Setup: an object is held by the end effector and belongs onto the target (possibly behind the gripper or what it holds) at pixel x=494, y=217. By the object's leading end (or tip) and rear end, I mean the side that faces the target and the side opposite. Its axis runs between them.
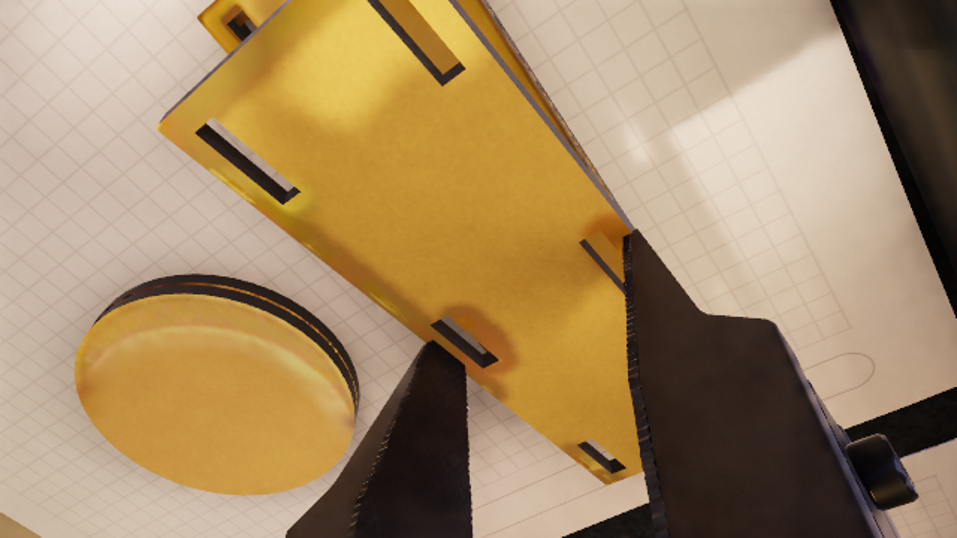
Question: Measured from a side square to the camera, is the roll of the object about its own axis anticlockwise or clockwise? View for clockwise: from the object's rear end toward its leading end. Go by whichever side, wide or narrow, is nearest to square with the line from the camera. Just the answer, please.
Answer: anticlockwise
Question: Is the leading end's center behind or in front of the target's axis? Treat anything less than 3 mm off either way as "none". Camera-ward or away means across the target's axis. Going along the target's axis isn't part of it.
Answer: behind
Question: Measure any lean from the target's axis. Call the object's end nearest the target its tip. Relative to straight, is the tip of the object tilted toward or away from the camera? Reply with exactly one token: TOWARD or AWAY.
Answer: TOWARD
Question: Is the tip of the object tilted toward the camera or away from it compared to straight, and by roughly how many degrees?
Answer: Toward the camera, 10°
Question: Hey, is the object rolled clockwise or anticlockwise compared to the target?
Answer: anticlockwise
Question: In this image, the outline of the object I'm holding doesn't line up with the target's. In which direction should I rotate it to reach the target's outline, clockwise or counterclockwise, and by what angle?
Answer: Clockwise, 3°.
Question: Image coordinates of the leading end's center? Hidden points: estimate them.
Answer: (534, 292)
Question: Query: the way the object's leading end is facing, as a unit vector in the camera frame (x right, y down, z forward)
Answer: [-0.02, -0.67, 0.74]
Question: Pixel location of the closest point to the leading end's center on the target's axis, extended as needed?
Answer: (494, 269)
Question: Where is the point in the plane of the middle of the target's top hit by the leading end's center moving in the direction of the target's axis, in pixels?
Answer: (529, 238)
